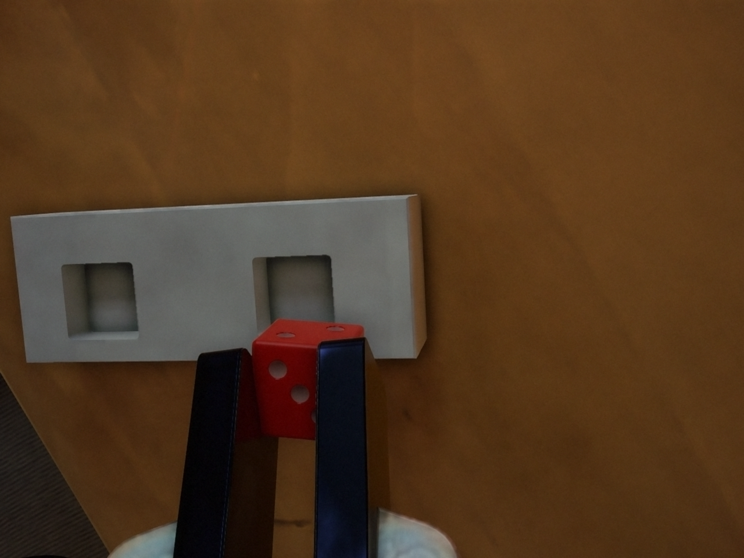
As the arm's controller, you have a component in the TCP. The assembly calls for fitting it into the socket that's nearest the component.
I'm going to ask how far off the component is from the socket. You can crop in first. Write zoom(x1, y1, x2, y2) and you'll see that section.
zoom(260, 150, 570, 460)
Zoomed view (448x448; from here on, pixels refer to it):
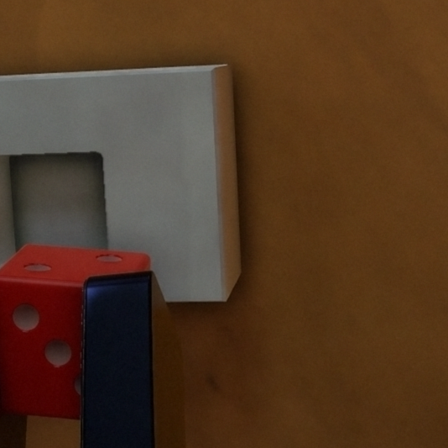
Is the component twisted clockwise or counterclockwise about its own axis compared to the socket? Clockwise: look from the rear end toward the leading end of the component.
clockwise
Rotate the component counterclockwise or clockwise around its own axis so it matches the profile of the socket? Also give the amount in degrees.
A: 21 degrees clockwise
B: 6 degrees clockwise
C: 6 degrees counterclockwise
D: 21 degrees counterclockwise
C
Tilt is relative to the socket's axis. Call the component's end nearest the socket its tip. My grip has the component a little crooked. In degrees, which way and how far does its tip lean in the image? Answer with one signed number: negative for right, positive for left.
3°
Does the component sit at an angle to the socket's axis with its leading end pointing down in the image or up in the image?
up
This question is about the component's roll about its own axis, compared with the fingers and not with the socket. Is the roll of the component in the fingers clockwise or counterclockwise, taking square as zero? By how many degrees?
10 degrees clockwise
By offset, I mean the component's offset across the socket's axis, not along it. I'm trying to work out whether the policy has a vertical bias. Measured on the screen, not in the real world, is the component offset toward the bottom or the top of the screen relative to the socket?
Bottom
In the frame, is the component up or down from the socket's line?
It's down from the line in the frame.
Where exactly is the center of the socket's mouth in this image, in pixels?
x=48, y=211
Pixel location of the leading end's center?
x=85, y=310
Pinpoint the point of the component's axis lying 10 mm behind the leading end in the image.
x=67, y=335
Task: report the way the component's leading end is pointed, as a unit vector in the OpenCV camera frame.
[0.13, -0.18, 0.98]
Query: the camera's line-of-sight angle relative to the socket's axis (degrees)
18
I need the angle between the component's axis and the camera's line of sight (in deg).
20
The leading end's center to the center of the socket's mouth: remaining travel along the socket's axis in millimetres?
29.1 mm
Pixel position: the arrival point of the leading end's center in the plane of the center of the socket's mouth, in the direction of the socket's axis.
x=134, y=262
